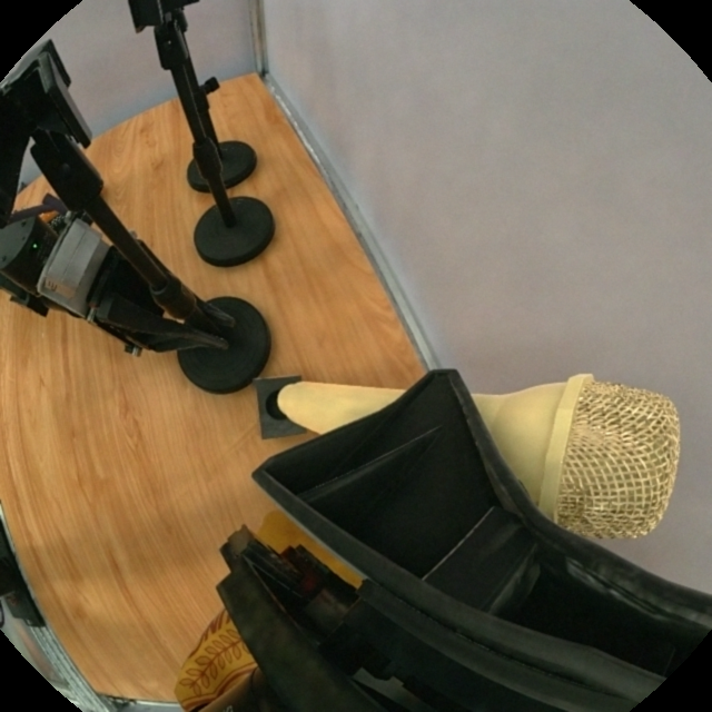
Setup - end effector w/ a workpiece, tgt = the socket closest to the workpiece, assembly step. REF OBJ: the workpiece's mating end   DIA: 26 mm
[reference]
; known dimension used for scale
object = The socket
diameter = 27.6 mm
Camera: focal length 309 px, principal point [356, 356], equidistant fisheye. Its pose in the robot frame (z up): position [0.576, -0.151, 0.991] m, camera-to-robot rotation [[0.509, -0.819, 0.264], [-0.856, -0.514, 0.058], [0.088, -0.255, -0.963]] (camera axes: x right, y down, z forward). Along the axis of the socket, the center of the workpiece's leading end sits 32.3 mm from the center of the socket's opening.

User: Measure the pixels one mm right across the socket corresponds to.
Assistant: 1.1
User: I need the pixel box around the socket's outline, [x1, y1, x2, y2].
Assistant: [265, 389, 295, 420]
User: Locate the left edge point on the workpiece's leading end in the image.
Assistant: [277, 400]
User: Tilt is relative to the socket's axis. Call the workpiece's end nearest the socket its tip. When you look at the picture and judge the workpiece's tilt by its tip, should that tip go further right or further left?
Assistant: The tip should go further right.
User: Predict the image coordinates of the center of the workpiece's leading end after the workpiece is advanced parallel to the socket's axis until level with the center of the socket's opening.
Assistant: [283, 396]
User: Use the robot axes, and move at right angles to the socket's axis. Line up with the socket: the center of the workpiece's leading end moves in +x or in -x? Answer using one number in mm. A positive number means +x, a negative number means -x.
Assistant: -8
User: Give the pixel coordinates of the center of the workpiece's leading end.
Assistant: [292, 400]
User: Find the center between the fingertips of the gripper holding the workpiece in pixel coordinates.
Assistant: [477, 414]
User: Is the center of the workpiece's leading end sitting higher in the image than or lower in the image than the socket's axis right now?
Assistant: higher
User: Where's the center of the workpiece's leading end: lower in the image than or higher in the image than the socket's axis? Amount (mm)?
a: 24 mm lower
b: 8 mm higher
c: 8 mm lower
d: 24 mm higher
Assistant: b
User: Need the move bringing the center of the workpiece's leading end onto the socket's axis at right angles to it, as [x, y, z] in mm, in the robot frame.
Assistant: [-8.3, -1.8, -0.8]
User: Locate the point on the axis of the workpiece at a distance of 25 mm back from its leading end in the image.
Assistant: [305, 403]
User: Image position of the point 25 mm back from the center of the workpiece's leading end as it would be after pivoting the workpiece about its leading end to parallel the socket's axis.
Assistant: [300, 403]
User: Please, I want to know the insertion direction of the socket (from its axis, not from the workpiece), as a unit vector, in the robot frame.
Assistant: [0.00, 0.40, -0.92]
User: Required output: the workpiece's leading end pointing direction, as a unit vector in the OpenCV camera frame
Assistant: [-0.57, 0.02, 0.82]
